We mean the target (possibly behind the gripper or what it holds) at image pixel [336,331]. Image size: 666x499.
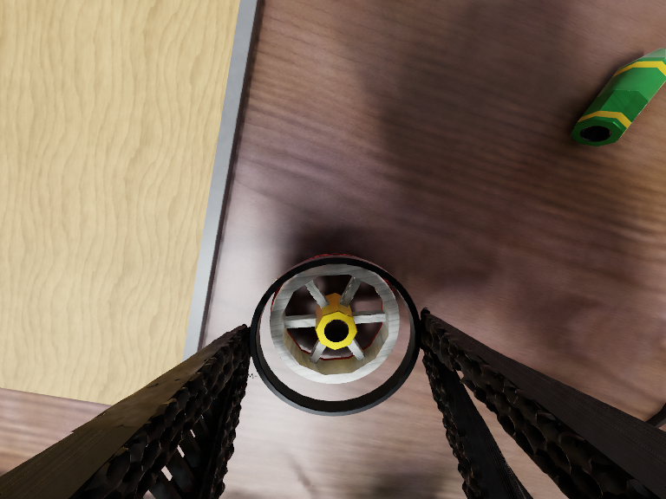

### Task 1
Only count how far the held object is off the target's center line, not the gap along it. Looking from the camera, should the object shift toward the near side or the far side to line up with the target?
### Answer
Far side
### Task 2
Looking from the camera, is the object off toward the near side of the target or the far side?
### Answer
Near side
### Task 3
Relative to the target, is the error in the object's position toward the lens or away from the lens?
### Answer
Toward the lens
